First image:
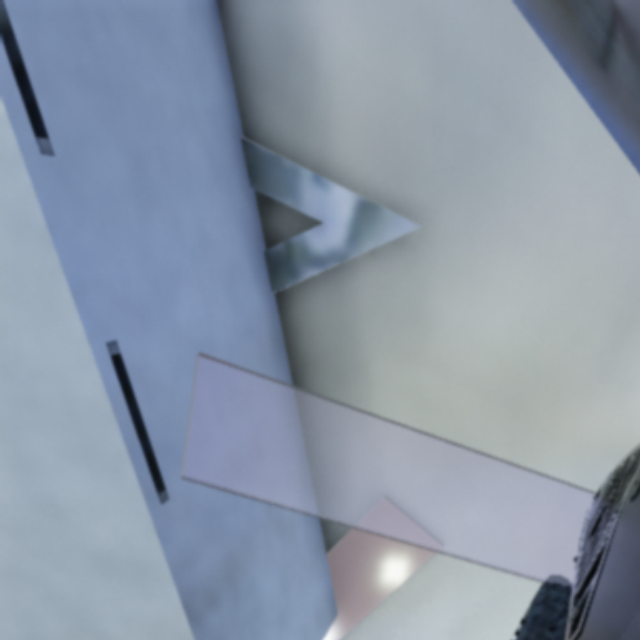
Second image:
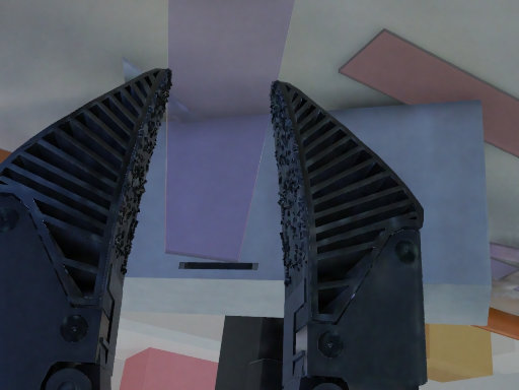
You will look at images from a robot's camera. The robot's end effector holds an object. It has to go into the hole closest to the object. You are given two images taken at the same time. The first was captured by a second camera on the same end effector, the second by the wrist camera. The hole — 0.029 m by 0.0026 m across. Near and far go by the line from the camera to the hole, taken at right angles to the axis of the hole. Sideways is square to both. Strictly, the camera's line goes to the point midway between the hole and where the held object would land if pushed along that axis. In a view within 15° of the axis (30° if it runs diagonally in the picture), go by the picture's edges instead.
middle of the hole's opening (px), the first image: (140, 427)
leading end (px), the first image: (189, 418)
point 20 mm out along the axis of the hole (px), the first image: (236, 428)
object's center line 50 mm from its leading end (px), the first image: (430, 495)
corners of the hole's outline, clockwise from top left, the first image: (110, 355), (120, 353), (165, 489), (158, 494)
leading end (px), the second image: (201, 256)
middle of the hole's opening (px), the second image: (217, 265)
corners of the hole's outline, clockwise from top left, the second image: (185, 262), (252, 263), (251, 269), (183, 268)
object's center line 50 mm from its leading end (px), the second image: (210, 178)
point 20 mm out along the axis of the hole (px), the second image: (199, 245)
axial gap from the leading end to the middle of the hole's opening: 11 mm
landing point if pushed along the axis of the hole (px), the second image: (212, 267)
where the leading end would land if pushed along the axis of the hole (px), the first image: (134, 418)
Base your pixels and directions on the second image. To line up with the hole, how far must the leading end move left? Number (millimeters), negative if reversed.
-2
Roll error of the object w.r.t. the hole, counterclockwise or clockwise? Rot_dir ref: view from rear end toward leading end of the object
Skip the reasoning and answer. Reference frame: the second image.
counterclockwise
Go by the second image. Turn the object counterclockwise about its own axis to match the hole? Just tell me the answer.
no
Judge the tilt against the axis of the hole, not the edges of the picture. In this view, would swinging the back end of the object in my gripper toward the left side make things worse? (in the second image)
No
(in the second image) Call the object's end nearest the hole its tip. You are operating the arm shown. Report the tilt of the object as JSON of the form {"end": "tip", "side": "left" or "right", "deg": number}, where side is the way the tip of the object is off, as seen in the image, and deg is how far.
{"end": "tip", "side": "left", "deg": 22}
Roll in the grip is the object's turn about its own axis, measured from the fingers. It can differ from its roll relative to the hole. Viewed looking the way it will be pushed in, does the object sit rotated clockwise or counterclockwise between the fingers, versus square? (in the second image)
clockwise
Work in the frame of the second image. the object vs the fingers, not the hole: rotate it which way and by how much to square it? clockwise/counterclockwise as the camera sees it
counterclockwise, 4°
